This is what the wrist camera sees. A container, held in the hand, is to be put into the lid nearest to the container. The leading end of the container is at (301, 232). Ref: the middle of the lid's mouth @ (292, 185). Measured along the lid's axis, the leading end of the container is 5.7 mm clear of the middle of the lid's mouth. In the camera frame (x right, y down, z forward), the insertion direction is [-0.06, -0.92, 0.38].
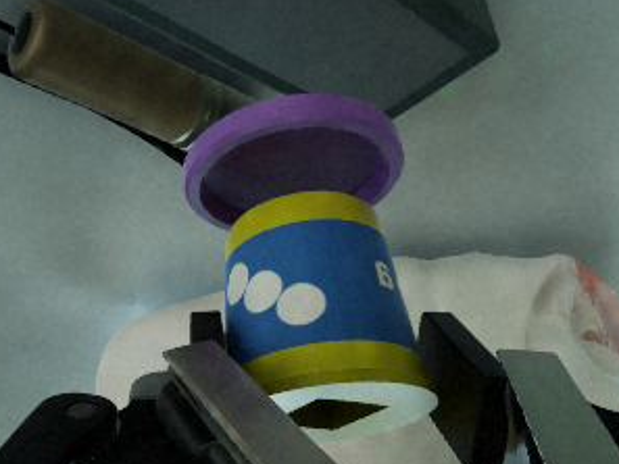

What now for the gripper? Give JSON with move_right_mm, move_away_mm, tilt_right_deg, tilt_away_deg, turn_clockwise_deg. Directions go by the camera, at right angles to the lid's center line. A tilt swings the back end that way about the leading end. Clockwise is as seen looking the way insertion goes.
{"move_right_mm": -0.6, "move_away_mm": -13.2, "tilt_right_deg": -1, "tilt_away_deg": 2, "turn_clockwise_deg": 0}
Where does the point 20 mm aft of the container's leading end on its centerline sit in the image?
(311, 305)
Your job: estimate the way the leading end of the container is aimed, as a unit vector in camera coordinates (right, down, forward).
[-0.06, -0.91, 0.42]
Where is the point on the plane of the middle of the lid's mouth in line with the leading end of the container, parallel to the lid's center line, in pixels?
(299, 212)
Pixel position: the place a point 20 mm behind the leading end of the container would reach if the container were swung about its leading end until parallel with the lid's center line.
(310, 306)
